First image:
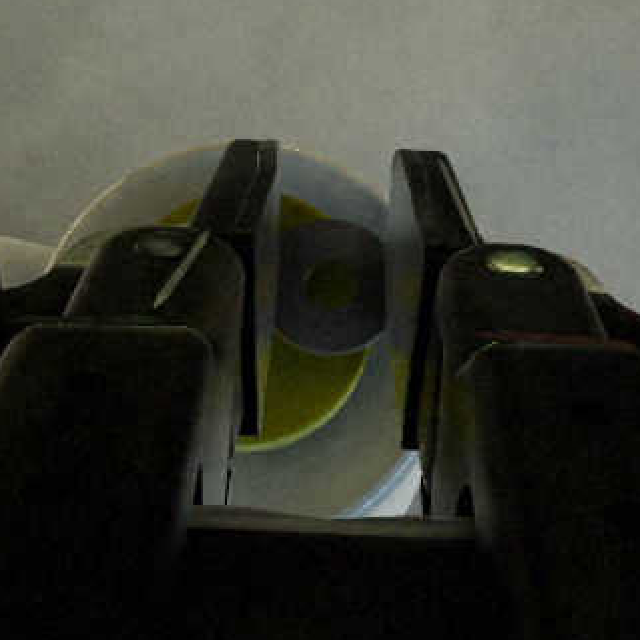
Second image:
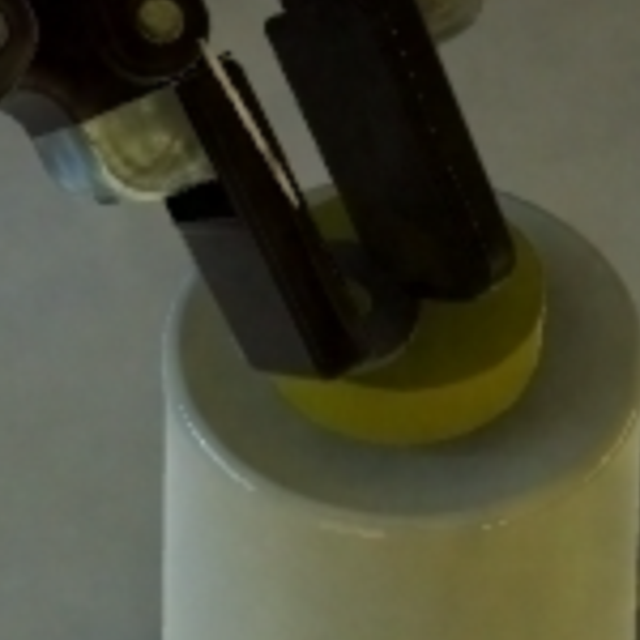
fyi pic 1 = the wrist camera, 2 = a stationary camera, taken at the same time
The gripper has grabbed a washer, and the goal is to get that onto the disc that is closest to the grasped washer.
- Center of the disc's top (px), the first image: (244, 310)
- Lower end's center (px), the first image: (329, 289)
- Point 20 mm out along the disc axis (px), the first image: (235, 271)
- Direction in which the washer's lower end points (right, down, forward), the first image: [-0.07, 0.43, 0.90]
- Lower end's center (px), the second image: (340, 310)
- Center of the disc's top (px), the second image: (400, 280)
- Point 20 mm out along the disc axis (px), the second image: (402, 165)
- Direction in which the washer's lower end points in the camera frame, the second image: [0.04, 0.58, 0.82]
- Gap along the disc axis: 4.6 mm
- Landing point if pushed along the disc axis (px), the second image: (340, 335)
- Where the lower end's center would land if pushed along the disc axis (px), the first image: (328, 297)

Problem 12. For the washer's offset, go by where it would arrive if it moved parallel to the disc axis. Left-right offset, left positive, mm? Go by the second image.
7.4 mm

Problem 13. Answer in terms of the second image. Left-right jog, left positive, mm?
-7.4 mm

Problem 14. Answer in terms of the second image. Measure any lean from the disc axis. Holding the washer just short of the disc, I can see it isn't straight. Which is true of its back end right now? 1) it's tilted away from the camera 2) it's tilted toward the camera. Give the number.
2

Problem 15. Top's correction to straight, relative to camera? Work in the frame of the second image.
6° away from the camera.

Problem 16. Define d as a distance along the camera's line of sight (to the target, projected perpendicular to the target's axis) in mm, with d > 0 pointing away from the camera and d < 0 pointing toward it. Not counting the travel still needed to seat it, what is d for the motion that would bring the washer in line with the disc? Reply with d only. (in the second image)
9.2

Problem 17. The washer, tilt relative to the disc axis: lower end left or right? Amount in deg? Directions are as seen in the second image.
Left, 5°

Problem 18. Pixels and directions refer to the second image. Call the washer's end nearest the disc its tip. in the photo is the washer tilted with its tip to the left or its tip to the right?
left
